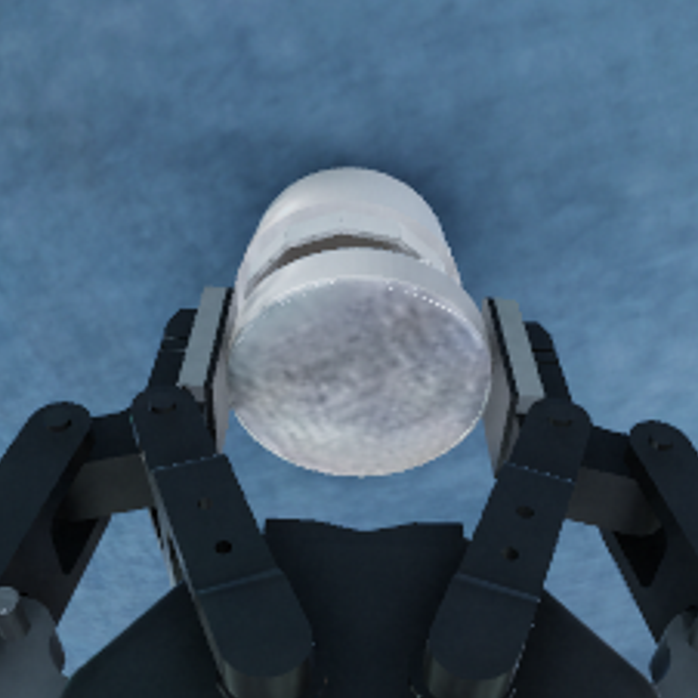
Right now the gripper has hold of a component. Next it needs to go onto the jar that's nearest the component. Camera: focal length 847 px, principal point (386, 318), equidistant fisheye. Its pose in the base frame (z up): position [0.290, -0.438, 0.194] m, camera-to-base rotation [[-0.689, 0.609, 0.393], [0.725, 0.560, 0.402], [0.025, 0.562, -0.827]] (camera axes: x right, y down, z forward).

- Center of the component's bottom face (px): (359, 353)
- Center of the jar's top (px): (347, 324)
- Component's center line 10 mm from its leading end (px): (359, 384)
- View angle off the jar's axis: 35°
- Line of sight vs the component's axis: 41°
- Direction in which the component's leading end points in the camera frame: [-0.02, -0.62, 0.78]
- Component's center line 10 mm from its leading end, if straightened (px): (359, 382)
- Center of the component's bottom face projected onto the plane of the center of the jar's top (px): (359, 322)

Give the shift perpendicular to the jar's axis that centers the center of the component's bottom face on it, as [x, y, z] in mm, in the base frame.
[2.2, -1.7, 0.0]

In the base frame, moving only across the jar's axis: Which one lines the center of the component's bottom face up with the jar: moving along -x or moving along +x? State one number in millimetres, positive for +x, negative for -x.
2.2

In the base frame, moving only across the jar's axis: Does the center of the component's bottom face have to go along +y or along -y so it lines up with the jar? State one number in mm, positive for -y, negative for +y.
1.7

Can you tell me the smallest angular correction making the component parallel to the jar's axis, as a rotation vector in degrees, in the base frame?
[3, -3, 0]

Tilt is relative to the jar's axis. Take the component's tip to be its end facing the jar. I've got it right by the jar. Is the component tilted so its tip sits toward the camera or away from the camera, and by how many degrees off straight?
Tip toward the camera, 4°

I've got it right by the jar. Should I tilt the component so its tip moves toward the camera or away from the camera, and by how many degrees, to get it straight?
Tip away from the camera, 4°
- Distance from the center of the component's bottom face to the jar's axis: 2.7 mm
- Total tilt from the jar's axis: 4°
